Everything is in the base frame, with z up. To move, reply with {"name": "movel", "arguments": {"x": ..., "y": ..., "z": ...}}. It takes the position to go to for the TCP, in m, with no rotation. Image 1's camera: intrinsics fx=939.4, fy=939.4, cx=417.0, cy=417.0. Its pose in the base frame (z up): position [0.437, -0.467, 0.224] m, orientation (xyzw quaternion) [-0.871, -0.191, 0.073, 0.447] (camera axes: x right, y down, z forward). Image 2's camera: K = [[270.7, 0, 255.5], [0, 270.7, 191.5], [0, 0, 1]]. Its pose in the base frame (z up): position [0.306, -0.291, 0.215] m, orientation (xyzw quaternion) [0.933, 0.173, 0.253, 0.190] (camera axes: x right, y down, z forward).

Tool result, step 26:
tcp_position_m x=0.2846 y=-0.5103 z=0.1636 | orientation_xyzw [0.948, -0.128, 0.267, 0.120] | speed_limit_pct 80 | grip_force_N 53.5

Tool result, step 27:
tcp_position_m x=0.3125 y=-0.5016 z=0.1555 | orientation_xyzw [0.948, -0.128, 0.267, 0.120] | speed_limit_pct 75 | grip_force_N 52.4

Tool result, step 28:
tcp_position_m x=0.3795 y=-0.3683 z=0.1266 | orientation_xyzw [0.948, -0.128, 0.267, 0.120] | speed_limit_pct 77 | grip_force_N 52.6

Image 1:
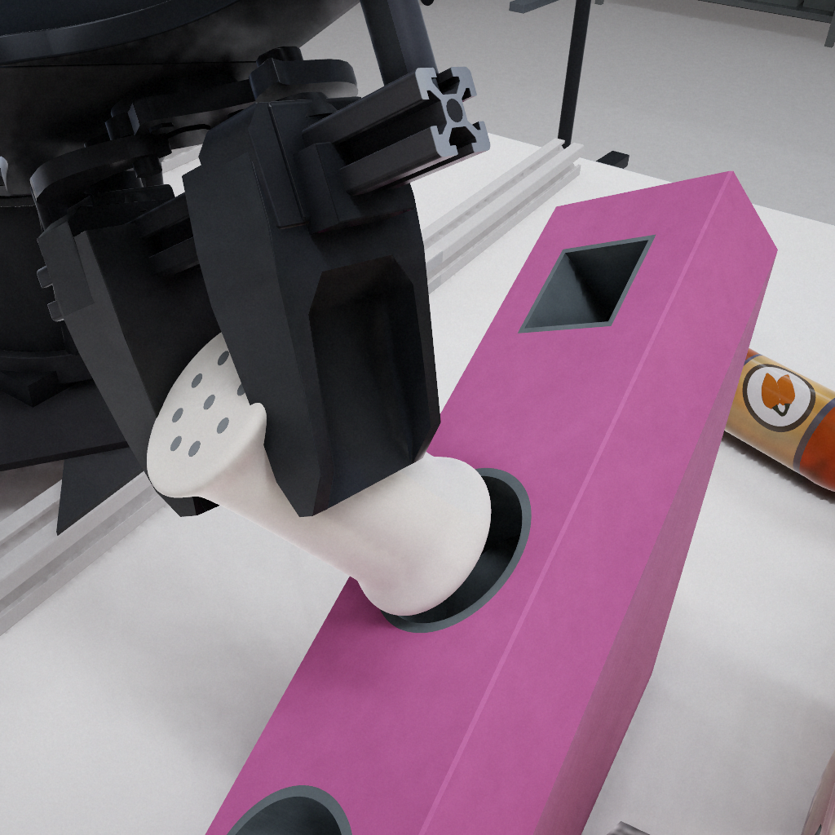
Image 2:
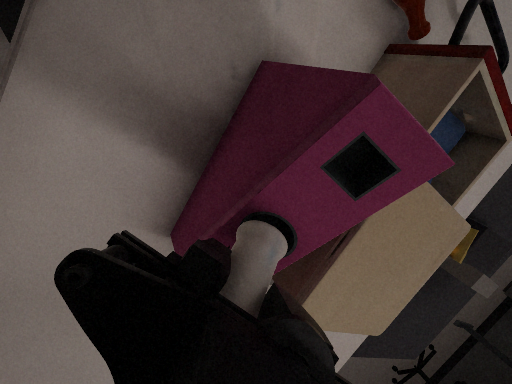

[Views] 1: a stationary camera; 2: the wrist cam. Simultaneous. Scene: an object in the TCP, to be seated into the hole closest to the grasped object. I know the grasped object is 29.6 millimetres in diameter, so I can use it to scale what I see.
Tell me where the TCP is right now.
x=0.3795 y=-0.3683 z=0.1266
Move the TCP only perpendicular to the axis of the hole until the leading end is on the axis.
{"name": "movel", "arguments": {"x": 0.3812, "y": -0.3680, "z": 0.1279}}
